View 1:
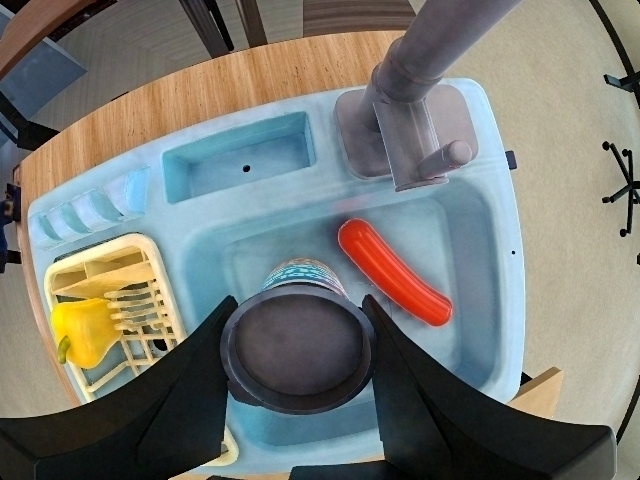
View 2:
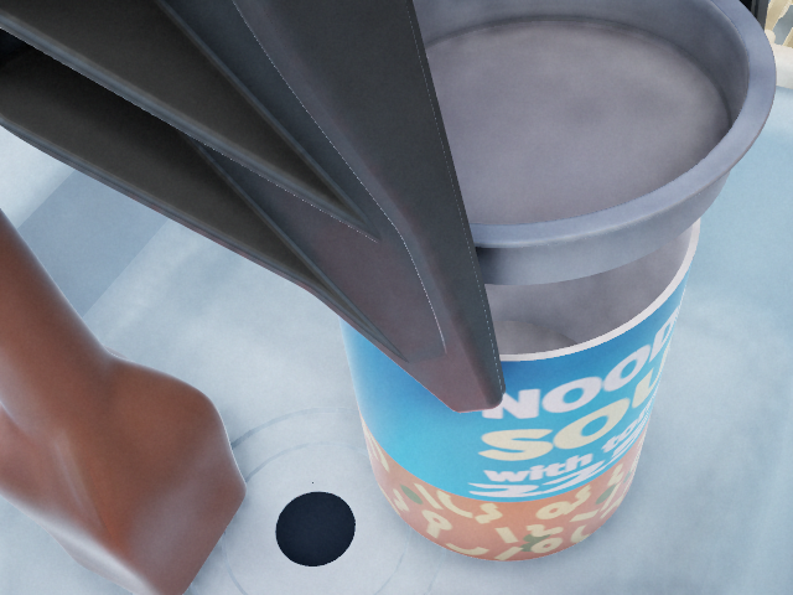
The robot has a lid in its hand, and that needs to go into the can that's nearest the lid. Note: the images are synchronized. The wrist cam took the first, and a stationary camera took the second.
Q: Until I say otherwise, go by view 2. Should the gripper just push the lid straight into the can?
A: No. Swing the lid's rear end 5 deg to the right and 4 deg nearer to the camera, pivoting on its leading end. Move the lid 0.0030 m to the left and 0.0015 m further from the camera. Then push it straight in.

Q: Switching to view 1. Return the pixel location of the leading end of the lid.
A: (299, 346)

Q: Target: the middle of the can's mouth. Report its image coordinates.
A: (301, 338)

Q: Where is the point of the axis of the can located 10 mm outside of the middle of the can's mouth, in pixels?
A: (300, 346)

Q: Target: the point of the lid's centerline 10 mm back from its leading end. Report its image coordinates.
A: (298, 358)

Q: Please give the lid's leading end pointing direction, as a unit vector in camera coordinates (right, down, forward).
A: [-0.04, -0.18, 0.98]

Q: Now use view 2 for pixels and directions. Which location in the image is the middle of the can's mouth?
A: (505, 202)

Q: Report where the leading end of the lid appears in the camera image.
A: (526, 137)

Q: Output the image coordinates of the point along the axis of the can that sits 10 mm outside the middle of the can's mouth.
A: (505, 158)

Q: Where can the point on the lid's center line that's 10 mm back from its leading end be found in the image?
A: (521, 81)

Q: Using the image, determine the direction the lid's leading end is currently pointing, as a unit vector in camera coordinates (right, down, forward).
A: [0.17, 0.65, 0.74]

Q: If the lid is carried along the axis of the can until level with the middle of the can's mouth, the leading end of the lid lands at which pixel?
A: (523, 209)

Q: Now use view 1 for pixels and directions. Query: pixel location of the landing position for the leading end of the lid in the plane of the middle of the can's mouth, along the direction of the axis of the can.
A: (300, 332)

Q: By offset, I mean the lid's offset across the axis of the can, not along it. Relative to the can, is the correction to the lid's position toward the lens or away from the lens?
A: Away from the lens

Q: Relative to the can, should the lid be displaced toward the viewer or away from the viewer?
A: Away from the viewer

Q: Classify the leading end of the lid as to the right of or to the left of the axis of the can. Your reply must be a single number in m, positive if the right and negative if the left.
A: -0.0007

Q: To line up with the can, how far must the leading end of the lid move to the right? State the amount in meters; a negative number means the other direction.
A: 0.0007
